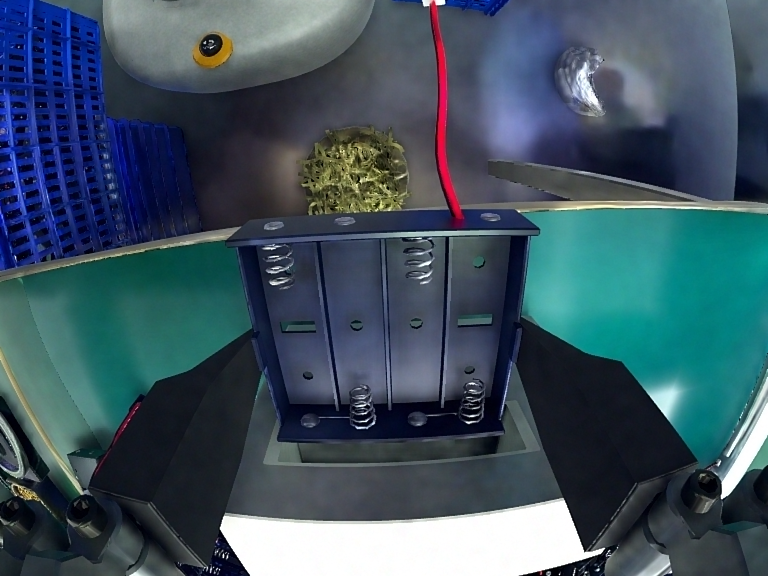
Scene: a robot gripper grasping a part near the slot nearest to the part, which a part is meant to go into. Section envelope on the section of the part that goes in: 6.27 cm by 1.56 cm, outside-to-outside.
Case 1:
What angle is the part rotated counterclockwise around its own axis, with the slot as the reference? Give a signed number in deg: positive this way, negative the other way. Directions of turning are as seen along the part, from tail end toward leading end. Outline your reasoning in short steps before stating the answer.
Across its leading end, its midline runs from (283,424) to (498,417)
Matched to the slot, that would run from (282,426) to (497,415)
So it's rolled about 1° clockwise
=> -1
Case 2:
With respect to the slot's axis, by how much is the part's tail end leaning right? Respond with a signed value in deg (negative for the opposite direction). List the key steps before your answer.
Leading end at (390,424)
50 mm back along its center line: (383,258)
If it were straight, that would be at (385,253)
The difference has a component of 2.3 px left
At about 4.6 px/mm, that's 2.3 / 4.6 = 0.5 mm
Its tail end leans asin(0.5 / 50) = 1° that way, so its leading end points right
=> -1
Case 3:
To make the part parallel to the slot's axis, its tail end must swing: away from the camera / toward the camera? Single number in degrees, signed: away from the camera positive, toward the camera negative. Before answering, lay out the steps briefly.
Leading end at (390,424)
50 mm back along its center line: (383,258)
If it were straight, that would be at (385,253)
The difference has a component of 4.9 px toward the camera
At about 1.31 px/mm, that's 4.9 / 1.31 = 3.7 mm
Its tail end leans asin(3.7 / 50) = 4° that way, so its leading end points away from the camera
=> +4
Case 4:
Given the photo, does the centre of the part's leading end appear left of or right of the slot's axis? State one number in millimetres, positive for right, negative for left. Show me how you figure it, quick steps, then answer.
Leading end at (390,424), slot at (401,435)
Gap along the axis ≈ 2.3 mm
Pushed straight in, it lands at (390,430)
Its miss has a component of 11.2 px left
Scale that way ≈ 3.51 px/mm
Offset = 11.2 / 3.51 = 3.2 mm
=> -3.2
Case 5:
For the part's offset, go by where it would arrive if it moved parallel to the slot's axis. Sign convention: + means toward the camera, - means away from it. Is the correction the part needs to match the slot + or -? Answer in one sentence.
The correction is +.
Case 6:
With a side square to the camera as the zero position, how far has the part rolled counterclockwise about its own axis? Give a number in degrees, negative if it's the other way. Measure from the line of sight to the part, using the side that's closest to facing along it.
-1
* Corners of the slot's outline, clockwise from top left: (290,413), (506,403), (527,449), (277,461)
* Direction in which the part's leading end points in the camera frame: [0.04, 0.90, 0.43]
